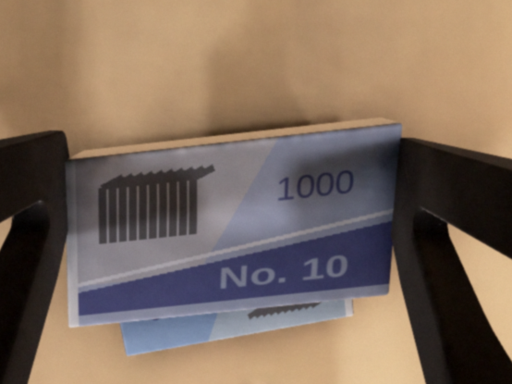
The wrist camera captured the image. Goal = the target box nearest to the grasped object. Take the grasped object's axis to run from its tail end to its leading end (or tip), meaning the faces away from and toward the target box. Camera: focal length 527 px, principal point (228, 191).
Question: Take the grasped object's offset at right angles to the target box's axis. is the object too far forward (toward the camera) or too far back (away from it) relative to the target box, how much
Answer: too far forward, 14.3 mm

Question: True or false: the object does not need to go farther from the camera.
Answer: False

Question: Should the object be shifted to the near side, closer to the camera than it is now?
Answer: No

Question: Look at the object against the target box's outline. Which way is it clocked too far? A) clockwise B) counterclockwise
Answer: A

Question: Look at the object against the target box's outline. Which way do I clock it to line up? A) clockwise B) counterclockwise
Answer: B

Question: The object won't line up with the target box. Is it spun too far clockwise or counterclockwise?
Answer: It's spun 4° too far clockwise.
